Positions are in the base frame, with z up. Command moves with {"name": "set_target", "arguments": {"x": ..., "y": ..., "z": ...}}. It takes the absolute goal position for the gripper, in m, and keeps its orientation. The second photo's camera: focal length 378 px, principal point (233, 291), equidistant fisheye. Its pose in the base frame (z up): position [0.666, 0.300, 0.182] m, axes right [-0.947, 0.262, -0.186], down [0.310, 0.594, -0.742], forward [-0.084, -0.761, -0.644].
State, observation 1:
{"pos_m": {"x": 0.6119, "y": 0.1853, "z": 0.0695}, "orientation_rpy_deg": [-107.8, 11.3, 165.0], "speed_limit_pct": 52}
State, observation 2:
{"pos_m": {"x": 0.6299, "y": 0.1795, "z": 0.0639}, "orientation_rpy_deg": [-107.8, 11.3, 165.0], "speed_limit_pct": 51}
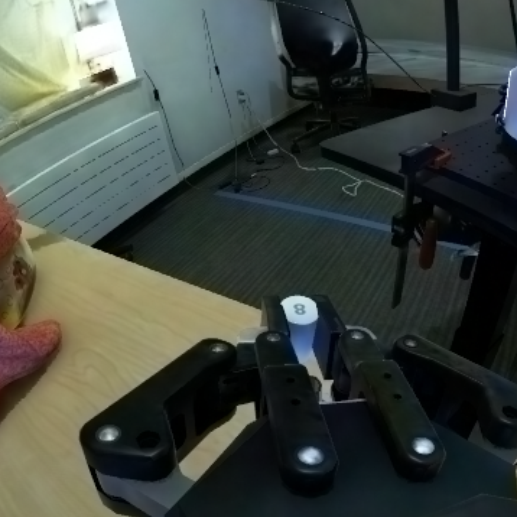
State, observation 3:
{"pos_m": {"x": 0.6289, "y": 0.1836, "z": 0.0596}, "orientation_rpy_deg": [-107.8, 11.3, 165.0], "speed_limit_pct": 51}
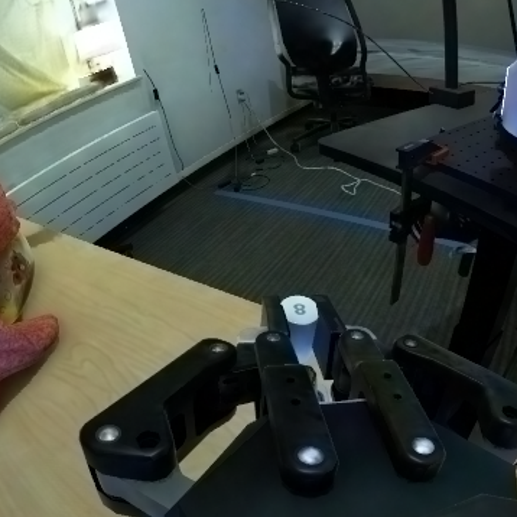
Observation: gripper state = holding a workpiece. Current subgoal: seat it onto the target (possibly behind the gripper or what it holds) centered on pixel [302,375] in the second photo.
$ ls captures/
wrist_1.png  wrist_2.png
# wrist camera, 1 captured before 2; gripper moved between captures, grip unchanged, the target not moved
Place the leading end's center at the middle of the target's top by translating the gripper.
{"name": "set_target", "arguments": {"x": 0.6264, "y": 0.1889, "z": 0.0446}}
